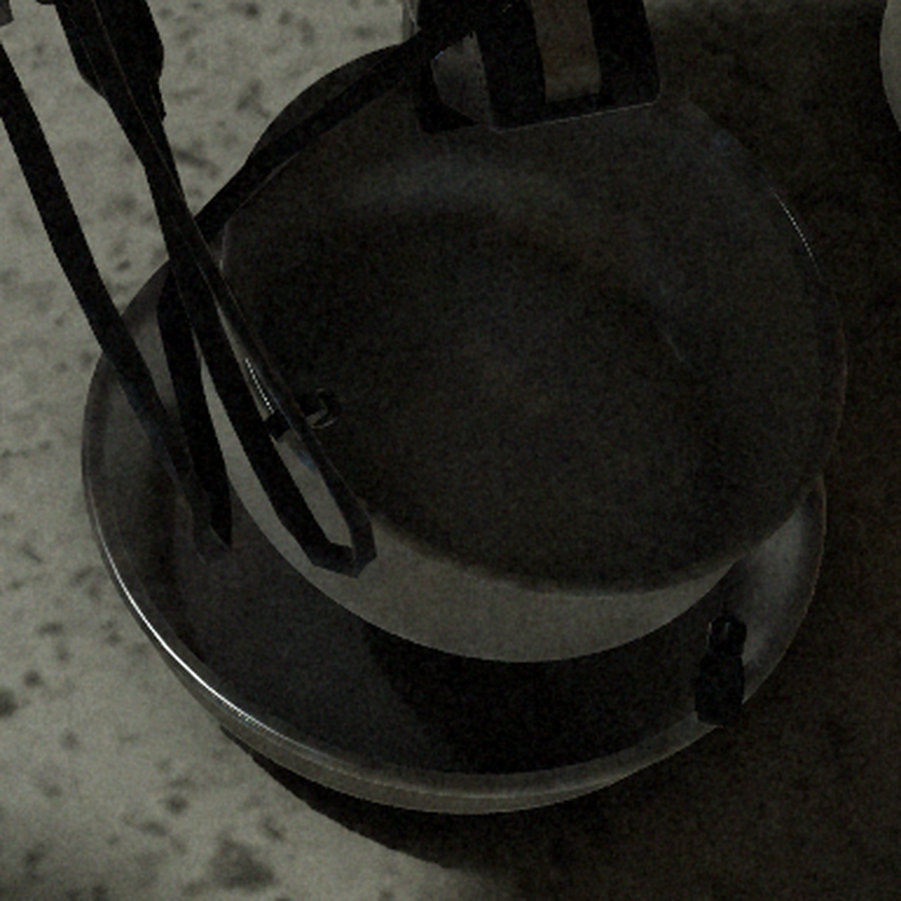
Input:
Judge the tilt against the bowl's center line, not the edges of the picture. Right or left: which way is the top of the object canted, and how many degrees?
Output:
Right, 9 degrees

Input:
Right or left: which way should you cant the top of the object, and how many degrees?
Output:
Left, 9 degrees

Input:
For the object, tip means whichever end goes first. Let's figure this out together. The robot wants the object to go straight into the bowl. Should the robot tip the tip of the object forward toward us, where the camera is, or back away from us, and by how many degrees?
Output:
Forward toward us, 2 degrees.
